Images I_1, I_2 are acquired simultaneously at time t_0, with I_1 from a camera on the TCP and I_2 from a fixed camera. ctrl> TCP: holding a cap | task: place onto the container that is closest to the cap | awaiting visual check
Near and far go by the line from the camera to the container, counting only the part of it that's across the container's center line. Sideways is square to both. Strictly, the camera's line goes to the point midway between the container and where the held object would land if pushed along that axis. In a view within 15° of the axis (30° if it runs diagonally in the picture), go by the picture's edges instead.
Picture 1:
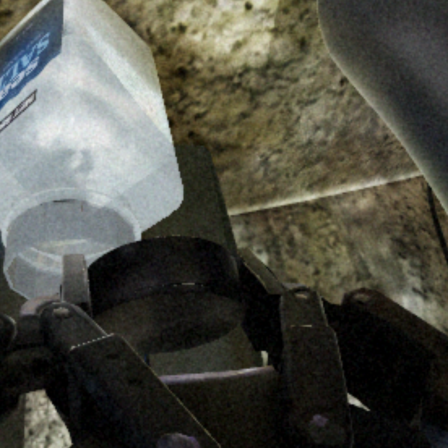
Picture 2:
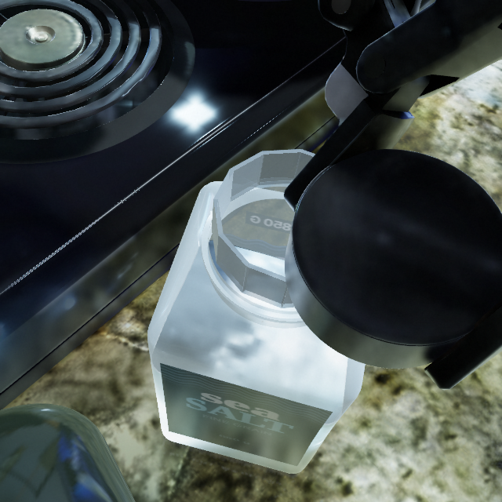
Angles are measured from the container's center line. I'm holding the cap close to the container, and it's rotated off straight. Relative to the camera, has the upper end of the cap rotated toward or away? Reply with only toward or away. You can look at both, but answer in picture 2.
toward
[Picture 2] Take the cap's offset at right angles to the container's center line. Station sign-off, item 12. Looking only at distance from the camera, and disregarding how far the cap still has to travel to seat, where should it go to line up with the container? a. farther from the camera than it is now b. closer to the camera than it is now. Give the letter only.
a
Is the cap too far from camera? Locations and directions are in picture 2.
No
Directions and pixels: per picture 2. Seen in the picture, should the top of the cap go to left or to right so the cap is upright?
right
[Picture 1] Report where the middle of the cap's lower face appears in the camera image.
x=160, y=278
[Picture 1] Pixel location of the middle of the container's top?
x=70, y=277
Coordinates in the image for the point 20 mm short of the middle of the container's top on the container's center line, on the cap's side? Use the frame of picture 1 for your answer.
x=70, y=325
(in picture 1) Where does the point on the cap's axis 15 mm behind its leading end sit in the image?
x=164, y=317
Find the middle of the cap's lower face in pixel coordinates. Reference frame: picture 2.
x=384, y=271
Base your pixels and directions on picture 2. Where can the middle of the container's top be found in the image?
x=295, y=210
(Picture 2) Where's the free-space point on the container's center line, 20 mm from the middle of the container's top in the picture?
x=307, y=167
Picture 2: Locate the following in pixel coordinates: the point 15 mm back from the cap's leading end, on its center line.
x=399, y=244
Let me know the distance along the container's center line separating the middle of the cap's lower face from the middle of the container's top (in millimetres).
5.4 mm
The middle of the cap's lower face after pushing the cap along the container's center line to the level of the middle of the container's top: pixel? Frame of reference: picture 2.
x=379, y=280
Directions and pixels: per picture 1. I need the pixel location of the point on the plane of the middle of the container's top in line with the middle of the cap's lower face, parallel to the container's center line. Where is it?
x=158, y=265
